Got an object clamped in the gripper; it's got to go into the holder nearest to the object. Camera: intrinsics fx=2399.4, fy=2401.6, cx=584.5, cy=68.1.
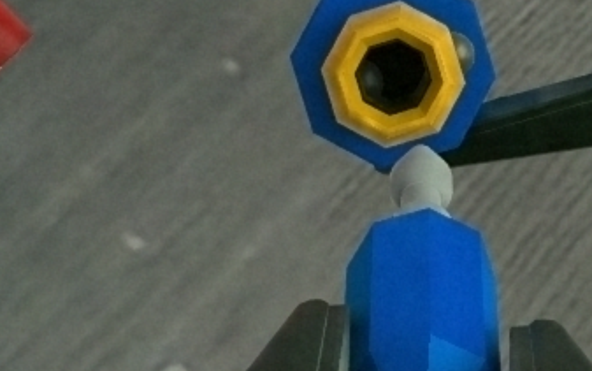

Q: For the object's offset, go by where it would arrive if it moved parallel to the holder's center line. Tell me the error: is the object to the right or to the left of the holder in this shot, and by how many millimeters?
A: To the right, 2.4 millimeters
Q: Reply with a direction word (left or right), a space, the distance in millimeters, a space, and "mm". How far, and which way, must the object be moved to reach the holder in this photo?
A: left 2.4 mm
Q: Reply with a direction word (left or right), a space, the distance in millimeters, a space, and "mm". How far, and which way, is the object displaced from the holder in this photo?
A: right 2.4 mm
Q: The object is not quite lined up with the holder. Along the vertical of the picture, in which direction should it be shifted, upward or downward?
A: Upward
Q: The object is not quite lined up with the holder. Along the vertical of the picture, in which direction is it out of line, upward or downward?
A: Downward
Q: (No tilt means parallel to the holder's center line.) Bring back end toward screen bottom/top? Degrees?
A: Toward screen top, 20°
